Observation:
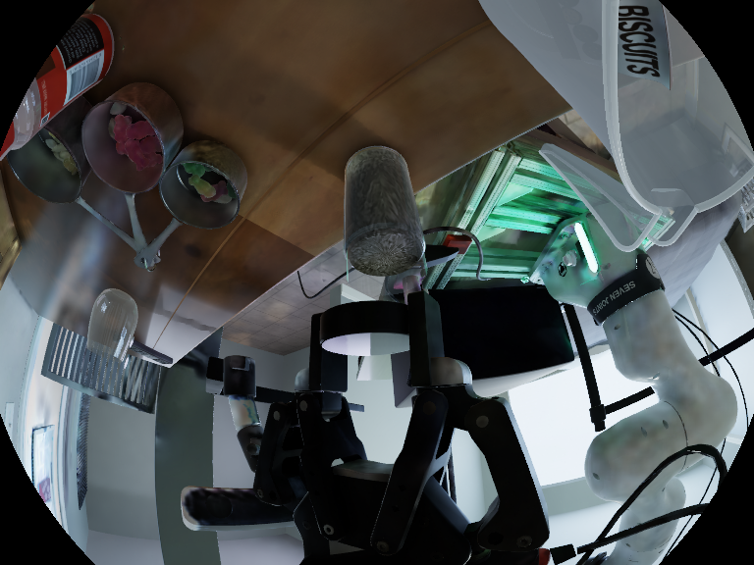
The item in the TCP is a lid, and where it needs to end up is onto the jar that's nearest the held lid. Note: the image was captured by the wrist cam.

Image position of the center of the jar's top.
(385, 256)
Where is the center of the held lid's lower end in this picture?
(370, 319)
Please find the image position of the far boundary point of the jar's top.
(386, 276)
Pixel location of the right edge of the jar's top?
(421, 254)
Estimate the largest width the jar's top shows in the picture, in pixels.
73 px
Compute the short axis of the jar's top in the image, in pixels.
43 px
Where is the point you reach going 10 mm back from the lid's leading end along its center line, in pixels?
(371, 340)
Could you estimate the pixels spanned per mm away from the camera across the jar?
1.1
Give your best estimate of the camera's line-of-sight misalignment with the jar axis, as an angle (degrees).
54 degrees
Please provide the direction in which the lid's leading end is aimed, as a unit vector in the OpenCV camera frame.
[-0.04, -0.89, 0.45]
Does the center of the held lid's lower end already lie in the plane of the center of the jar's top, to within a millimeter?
no
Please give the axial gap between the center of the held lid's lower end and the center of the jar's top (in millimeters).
34.9 mm
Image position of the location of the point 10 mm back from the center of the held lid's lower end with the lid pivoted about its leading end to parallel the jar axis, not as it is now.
(371, 340)
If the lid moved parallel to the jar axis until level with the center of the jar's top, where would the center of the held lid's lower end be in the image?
(366, 257)
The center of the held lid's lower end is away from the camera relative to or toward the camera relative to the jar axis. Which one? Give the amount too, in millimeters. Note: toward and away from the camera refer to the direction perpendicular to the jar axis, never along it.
toward, 1.0 mm
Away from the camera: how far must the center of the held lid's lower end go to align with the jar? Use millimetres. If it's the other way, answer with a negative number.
+1.0
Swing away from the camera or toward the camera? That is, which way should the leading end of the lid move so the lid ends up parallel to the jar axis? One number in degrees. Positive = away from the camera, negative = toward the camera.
+5
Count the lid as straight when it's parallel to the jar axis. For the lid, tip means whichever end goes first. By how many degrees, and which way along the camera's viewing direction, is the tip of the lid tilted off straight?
5° toward the camera
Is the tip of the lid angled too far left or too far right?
Too far right
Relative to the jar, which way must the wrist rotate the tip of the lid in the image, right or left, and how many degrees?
Left, 2 degrees
